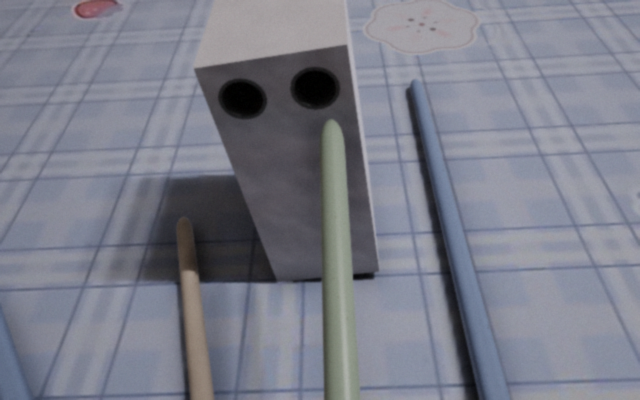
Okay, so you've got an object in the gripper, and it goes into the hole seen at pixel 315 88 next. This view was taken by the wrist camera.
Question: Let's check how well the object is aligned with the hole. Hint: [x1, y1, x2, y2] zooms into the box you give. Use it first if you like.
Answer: [220, 40, 440, 260]
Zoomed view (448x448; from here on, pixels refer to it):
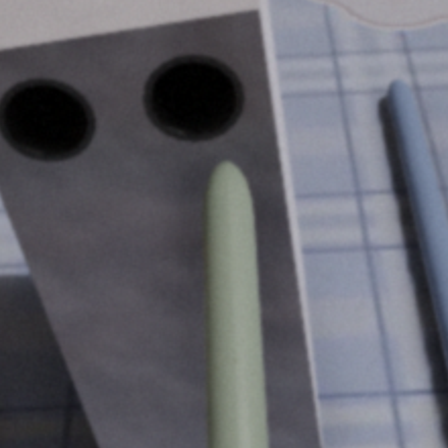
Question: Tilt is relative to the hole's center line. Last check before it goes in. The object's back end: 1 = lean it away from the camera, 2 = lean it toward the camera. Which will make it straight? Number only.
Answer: 2
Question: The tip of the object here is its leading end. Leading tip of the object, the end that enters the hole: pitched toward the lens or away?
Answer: Toward the lens
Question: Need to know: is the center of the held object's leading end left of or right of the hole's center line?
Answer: right
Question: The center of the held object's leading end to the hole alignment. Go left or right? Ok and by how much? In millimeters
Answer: left, 3 mm
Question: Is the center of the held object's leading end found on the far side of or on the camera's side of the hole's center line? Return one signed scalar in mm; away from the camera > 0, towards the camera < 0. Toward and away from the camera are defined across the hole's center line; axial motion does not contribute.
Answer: +7
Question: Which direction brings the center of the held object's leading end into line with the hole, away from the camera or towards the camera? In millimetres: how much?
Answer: towards, 7 mm
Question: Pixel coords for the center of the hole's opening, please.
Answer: x=193, y=99
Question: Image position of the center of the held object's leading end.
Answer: x=225, y=163
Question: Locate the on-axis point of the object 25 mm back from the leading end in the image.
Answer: x=234, y=372
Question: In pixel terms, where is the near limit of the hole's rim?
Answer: x=192, y=61
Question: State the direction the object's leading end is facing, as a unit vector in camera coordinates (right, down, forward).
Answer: [-0.02, -0.86, 0.51]
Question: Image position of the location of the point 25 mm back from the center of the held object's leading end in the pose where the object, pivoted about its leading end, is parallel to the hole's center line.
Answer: x=231, y=334
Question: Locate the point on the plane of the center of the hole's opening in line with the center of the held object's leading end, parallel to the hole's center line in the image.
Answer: x=225, y=155
